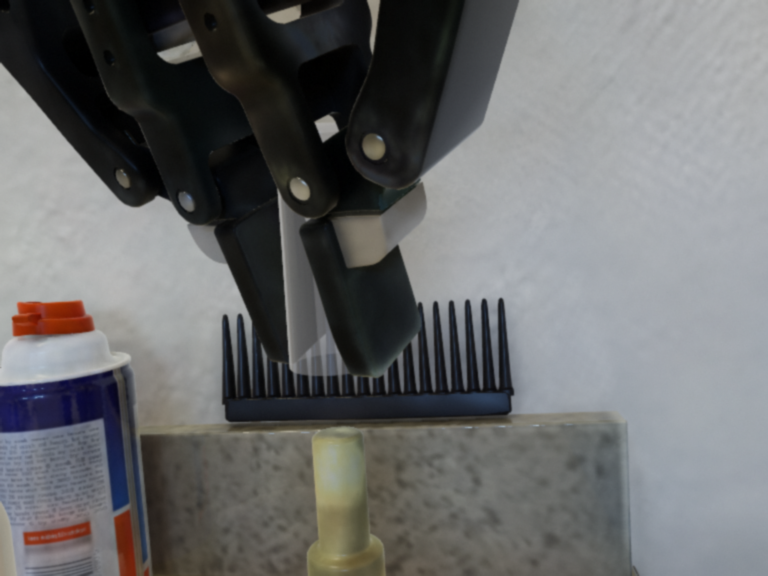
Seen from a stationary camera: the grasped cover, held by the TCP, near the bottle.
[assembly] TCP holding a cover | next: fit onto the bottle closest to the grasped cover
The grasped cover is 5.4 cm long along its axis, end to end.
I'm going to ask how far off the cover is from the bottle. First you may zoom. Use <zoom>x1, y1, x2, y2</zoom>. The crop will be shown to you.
<zoom>250, 310, 400, 460</zoom>
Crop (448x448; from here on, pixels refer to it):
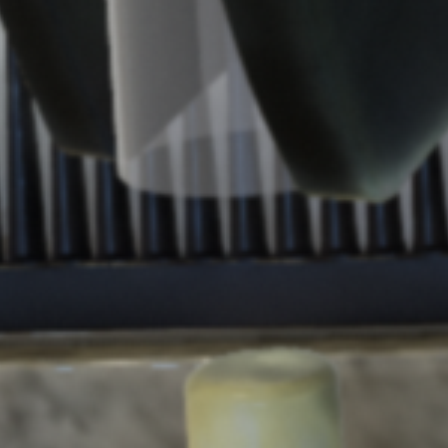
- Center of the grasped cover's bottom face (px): (254, 160)
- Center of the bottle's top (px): (261, 367)
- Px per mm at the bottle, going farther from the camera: 3.9
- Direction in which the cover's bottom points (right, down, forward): [0.07, 0.99, 0.13]
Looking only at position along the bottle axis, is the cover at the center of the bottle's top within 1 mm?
No
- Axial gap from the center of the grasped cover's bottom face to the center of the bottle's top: 15.9 mm
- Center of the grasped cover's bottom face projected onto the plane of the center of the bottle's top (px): (268, 357)
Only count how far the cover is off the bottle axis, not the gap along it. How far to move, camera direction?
2.4 mm toward the camera.
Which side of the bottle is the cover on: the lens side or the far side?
the far side
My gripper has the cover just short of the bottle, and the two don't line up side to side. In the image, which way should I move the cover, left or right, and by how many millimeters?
Left, 0.7 mm
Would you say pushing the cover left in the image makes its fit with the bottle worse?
No
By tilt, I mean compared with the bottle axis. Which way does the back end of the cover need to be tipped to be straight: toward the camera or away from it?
The back end needs to be tipped away from the camera.
